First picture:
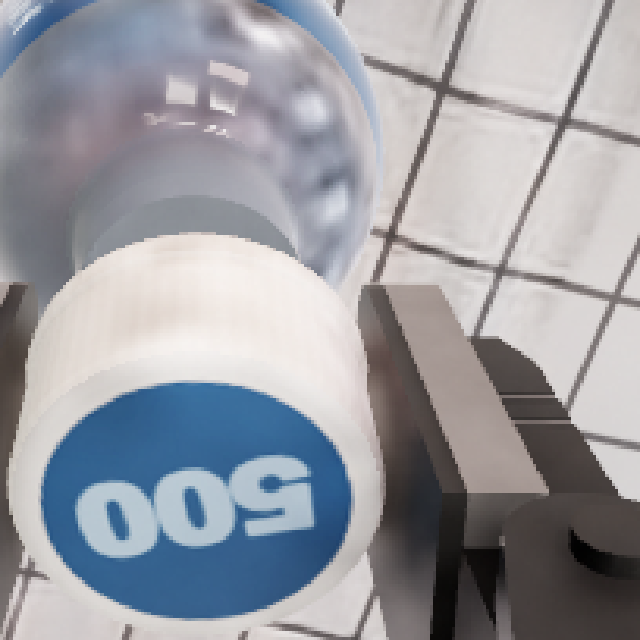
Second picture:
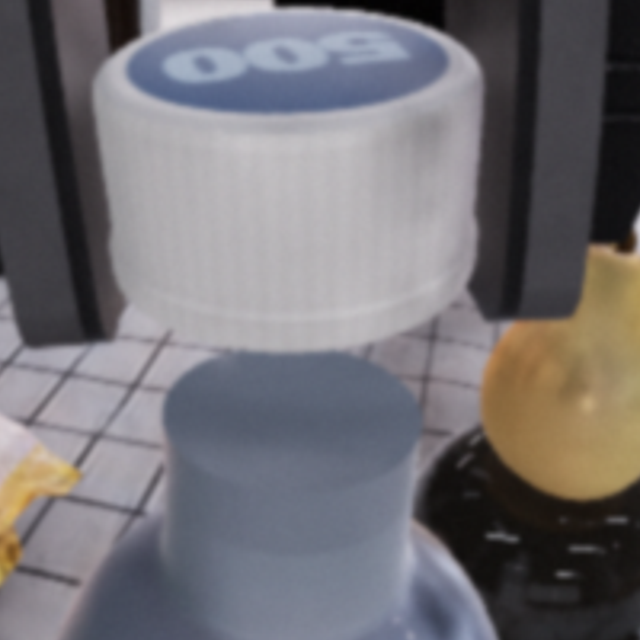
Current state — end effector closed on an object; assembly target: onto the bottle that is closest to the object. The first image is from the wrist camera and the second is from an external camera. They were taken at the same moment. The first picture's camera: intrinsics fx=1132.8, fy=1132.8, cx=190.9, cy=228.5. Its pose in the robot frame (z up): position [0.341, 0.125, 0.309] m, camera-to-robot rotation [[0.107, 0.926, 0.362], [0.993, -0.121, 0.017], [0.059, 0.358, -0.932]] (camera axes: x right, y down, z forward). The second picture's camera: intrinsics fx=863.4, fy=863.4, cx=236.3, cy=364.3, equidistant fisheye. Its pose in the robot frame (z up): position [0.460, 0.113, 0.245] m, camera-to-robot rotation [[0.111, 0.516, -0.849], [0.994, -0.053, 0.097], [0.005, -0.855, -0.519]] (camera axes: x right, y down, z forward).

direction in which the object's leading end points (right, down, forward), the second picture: [0.06, 0.78, 0.62]
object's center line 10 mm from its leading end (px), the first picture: (196, 450)
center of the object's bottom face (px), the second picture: (293, 243)
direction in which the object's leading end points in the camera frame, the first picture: [0.01, -0.47, 0.88]
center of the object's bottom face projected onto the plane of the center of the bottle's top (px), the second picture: (286, 407)
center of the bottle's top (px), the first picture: (191, 305)
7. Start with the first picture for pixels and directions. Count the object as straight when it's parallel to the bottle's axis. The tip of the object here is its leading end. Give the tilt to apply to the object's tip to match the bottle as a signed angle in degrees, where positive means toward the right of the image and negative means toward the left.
-4.7°
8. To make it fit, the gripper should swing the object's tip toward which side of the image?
Left
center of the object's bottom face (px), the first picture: (196, 380)
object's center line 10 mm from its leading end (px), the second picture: (289, 137)
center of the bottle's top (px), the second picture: (292, 409)
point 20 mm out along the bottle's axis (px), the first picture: (205, 399)
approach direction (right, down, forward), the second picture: [-0.01, 0.85, 0.52]
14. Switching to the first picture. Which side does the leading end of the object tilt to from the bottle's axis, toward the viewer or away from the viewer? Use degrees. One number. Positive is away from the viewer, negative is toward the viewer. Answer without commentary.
-6.8
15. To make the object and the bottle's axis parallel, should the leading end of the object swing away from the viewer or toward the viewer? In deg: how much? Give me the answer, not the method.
6.8° away
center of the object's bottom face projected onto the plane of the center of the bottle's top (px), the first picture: (186, 303)
